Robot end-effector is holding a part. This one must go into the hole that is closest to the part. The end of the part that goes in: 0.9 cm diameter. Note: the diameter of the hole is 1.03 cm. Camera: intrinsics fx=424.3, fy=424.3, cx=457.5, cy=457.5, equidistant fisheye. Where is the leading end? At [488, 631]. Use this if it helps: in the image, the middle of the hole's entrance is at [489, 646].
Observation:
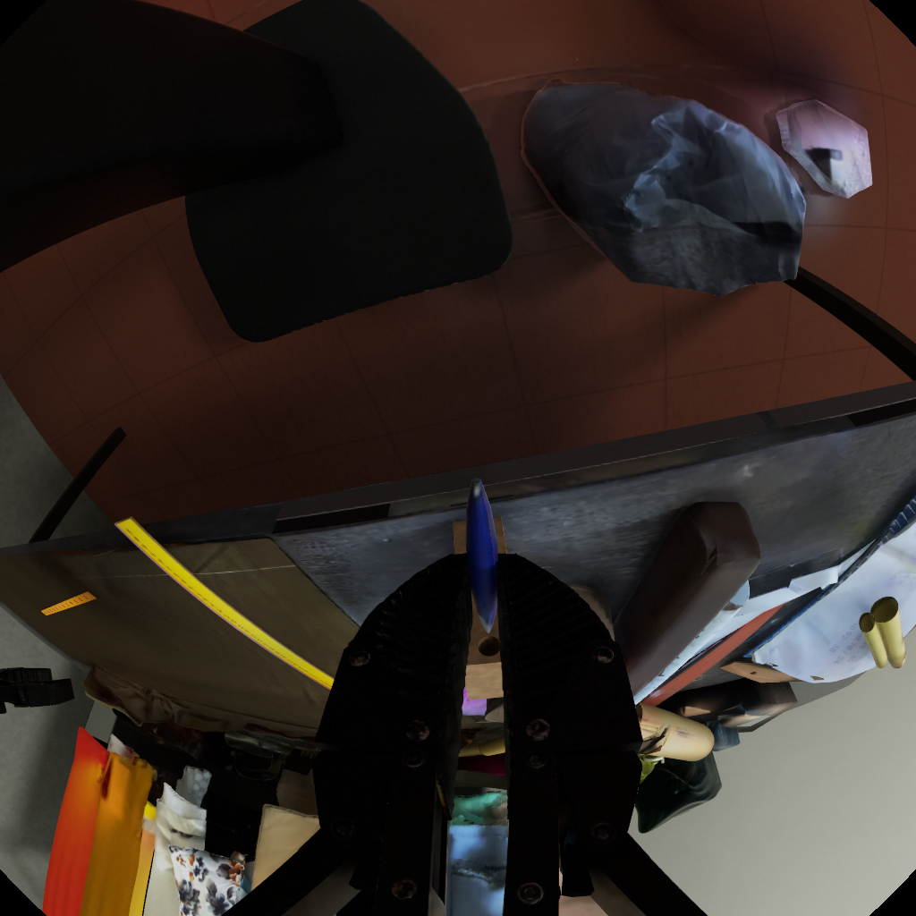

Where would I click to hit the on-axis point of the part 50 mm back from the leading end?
[483, 563]

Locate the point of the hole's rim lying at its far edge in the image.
[488, 636]

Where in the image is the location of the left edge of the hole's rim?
[477, 647]

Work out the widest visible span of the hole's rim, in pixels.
23 px

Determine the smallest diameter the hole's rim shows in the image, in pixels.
20 px

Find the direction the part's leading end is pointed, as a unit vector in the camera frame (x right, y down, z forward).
[0.09, 0.75, 0.66]

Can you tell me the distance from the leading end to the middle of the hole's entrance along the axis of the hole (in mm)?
23 mm

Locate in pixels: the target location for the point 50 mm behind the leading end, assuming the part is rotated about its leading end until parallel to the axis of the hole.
[482, 561]

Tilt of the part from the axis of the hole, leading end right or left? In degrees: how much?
0°

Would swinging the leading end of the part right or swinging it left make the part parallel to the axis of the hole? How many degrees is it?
0°

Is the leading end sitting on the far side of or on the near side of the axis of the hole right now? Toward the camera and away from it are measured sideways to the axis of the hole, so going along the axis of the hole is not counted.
near side

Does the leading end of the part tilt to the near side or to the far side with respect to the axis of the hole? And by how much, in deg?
far side, 1°
